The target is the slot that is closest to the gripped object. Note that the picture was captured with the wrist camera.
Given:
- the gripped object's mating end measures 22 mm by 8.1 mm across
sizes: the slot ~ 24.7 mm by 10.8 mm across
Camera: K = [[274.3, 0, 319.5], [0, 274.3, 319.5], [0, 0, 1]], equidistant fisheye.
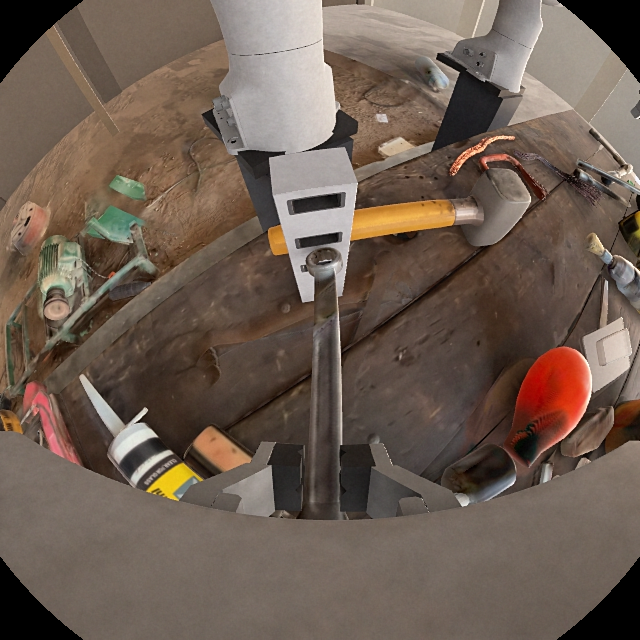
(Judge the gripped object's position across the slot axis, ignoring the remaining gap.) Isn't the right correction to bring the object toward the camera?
Yes
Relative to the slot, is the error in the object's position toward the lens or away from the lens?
Away from the lens
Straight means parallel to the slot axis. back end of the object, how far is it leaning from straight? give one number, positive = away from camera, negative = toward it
-27°
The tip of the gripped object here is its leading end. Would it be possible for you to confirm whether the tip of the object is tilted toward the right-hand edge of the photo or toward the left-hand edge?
It is tilted toward the right-hand edge.
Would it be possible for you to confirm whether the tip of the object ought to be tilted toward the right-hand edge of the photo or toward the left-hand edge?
It ought to be tilted toward the left-hand edge.
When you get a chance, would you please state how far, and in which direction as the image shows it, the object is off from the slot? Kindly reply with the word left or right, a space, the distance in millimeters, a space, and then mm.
right 2 mm
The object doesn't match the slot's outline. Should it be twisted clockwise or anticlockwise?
clockwise
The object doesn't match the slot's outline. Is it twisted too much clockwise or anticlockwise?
anticlockwise
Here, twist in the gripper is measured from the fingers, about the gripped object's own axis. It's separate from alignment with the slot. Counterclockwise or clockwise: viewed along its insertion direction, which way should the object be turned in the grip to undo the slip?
It should be turned clockwise in the grip.
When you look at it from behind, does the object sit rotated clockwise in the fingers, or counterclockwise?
counterclockwise
